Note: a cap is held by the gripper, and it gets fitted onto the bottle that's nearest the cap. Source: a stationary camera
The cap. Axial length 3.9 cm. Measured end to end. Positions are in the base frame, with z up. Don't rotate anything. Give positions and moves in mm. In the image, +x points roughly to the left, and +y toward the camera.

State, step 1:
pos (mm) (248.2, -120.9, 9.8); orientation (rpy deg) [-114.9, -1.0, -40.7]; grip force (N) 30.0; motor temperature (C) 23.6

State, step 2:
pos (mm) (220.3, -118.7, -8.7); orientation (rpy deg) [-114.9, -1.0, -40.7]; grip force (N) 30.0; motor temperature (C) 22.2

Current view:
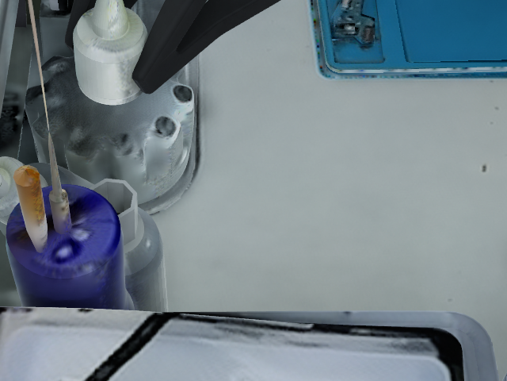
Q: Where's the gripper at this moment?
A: (220.3, -118.7, -8.7)
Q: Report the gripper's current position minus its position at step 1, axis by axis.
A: (-27.9, 2.2, -18.5)
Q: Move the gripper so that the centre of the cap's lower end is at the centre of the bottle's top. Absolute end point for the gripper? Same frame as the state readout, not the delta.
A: (222.8, -115.9, -67.8)
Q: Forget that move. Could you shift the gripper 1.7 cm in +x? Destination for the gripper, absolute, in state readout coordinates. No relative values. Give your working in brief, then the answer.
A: Now at (220.3, -118.7, -8.7)
Move by (17.0, 0.0, 0.0)
x: 220.3 + 17.0 = 237.3
y: -118.7 + 0.0 = -118.7
z: -8.7 + 0.0 = -8.7
So: (237.3, -118.7, -8.7)
